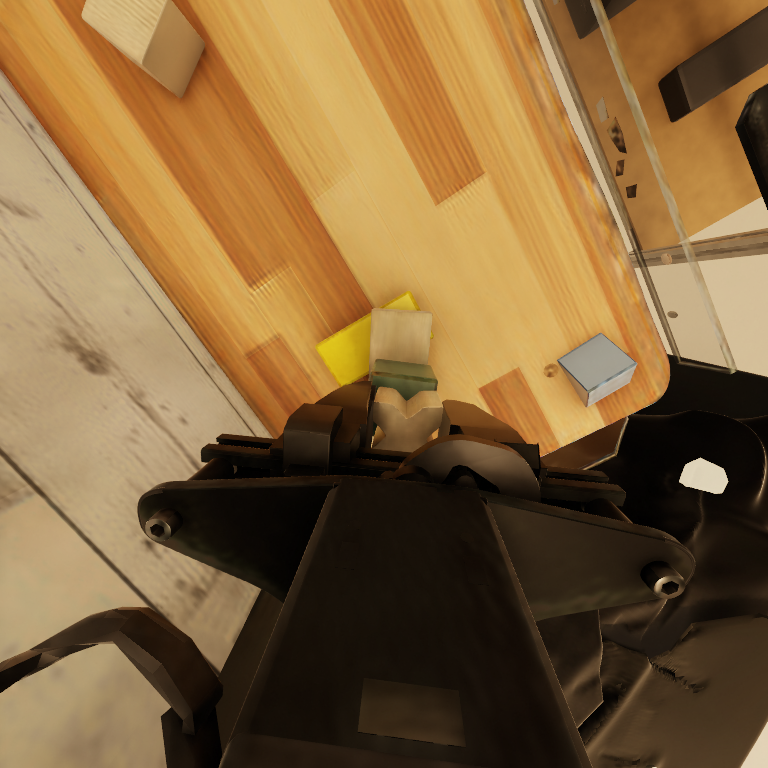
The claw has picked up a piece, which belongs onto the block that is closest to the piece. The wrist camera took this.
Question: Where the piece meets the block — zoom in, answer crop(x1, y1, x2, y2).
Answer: crop(340, 310, 490, 460)
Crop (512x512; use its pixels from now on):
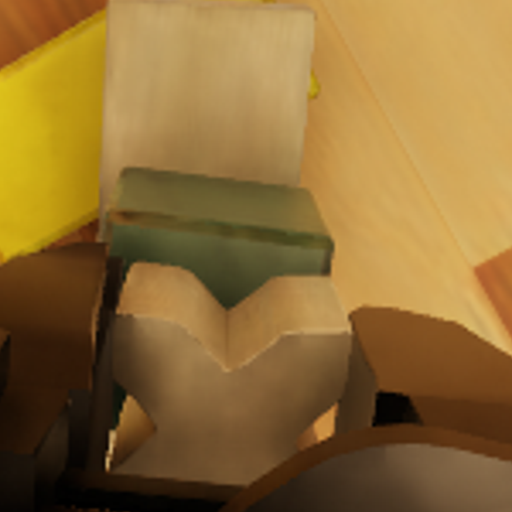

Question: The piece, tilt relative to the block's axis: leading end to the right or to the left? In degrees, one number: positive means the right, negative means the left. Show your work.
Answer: Leading end at (222, 364)
20 mm back along its center line: (222, 421)
If it were straight, that would be at (223, 433)
The difference has a component of 1.3 px to the left
At about 9.46 px/mm, that's 1.3 / 9.46 = 0.1 mm
Its rear end leans asin(0.1 / 20) = 0° that way
Answer: 0

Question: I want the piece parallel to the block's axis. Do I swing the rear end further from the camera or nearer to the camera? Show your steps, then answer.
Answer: If it were straight, the piece would be seen about 21° from end-on
It's seen about 18° from end-on
Its rear end leans 21 - 18 = 3° nearer to the camera, so its leading end points further from the camera
Answer: further

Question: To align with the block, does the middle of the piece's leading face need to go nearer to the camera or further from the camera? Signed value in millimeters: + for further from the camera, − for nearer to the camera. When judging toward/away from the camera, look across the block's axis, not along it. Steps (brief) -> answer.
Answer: Leading end at (222, 364), block at (204, 338)
Gap along the axis ≈ 3.2 mm
Pushed straight on, it lands at (221, 354)
Its miss has a component of 16.4 px further from the camera
Scale that way ≈ 7.45 px/mm
Offset = 16.4 / 7.45 = 2.2 mm
Answer: -2.2

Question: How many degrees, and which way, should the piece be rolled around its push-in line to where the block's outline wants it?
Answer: 2° clockwise.

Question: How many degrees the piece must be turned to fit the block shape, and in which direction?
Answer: 2° clockwise
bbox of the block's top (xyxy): [79, 209, 338, 460]
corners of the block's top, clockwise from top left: (103, 209), (338, 239), (300, 460), (79, 431)
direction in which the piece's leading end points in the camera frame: [0.06, -0.21, 0.98]
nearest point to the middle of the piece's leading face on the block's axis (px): (204, 347)
